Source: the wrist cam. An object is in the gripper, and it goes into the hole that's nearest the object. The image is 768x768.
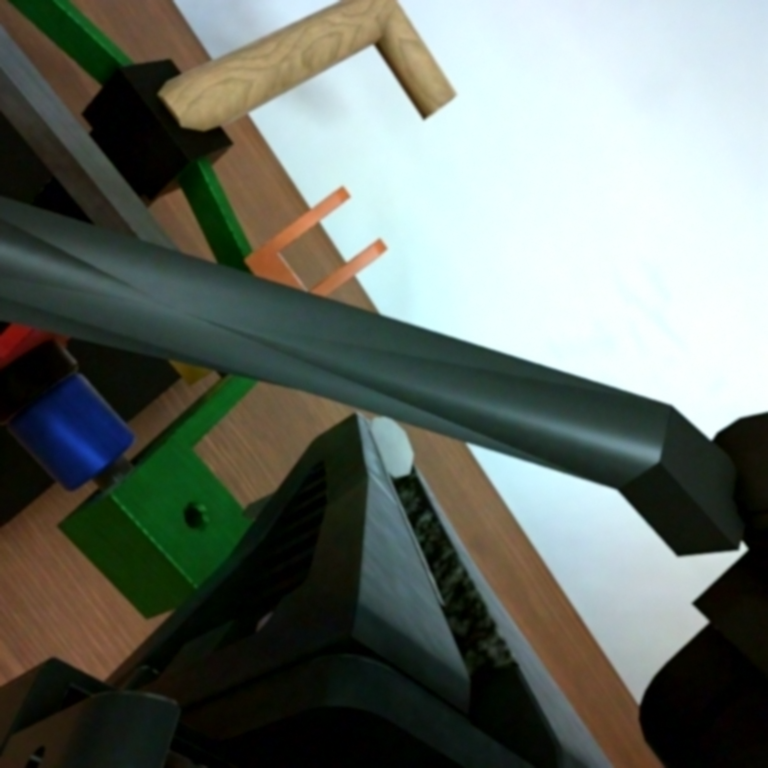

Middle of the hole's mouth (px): (196, 516)
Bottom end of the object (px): (243, 515)
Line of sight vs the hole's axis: 38°
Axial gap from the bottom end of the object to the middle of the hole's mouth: 8.1 mm
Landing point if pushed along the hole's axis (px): (225, 524)
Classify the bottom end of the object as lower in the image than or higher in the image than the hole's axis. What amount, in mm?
Lower, 5.2 mm
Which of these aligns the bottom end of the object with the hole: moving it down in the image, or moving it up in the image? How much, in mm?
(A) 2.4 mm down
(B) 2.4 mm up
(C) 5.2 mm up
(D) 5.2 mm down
C
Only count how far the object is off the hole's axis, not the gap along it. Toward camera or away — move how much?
7.8 mm toward the camera.
